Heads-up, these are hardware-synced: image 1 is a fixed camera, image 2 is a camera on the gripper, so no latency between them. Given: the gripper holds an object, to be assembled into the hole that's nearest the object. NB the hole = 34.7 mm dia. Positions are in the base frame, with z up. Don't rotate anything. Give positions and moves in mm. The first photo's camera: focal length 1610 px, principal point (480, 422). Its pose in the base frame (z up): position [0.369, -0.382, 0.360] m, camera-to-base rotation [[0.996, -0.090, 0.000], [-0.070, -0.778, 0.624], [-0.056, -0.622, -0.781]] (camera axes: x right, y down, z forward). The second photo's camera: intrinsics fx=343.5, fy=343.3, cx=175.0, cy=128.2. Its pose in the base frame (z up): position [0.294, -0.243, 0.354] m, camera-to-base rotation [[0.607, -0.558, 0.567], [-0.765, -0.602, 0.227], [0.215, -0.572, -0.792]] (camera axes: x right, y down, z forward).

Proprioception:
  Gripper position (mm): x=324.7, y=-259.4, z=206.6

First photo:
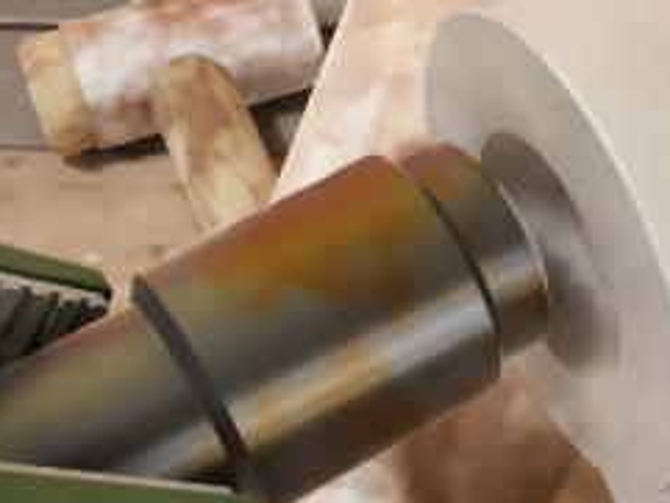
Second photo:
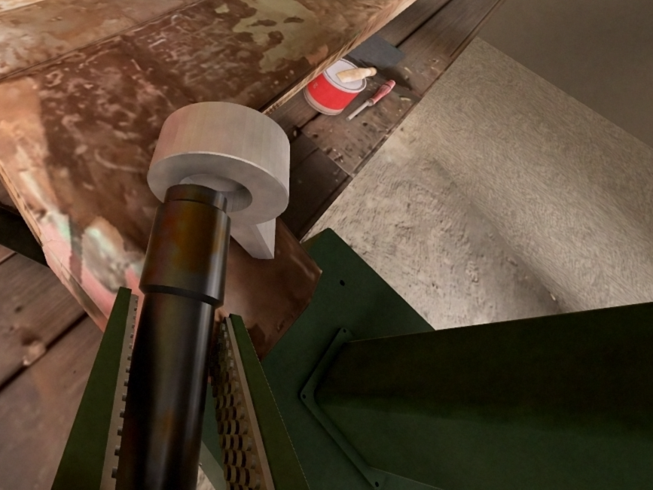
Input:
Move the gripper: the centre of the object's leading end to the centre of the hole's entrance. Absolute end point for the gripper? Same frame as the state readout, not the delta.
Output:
x=330.2, y=-265.7, z=207.9
